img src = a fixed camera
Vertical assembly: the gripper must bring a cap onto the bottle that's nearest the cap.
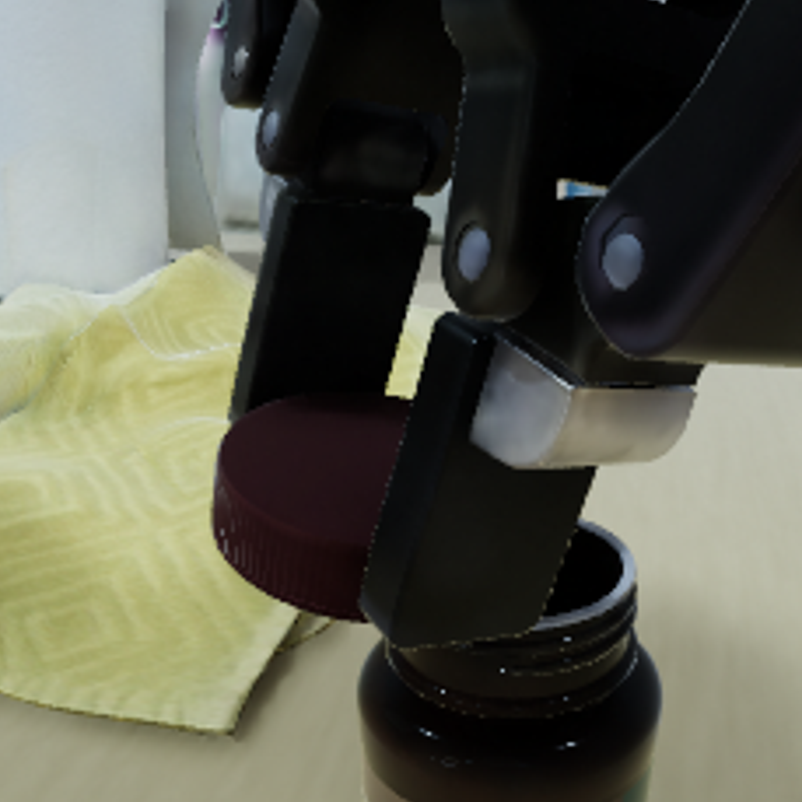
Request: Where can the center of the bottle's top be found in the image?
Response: (514, 560)
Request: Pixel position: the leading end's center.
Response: (367, 528)
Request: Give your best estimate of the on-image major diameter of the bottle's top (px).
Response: 246 px
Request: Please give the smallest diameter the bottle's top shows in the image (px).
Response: 118 px
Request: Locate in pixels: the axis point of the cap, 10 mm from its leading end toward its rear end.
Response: (374, 463)
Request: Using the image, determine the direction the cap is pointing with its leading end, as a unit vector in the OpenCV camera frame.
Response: [-0.13, 0.93, 0.33]
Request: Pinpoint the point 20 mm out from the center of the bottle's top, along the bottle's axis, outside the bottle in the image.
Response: (517, 431)
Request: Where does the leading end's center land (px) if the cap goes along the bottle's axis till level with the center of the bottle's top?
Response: (369, 589)
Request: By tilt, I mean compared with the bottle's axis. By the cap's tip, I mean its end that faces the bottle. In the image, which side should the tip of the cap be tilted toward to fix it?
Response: Right
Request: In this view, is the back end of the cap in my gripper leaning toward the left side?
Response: No
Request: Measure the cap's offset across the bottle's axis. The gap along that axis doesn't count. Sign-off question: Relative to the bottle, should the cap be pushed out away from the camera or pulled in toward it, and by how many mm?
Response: Out away from the camera, 8.3 mm
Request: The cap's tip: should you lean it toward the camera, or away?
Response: toward
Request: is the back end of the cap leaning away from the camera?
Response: no
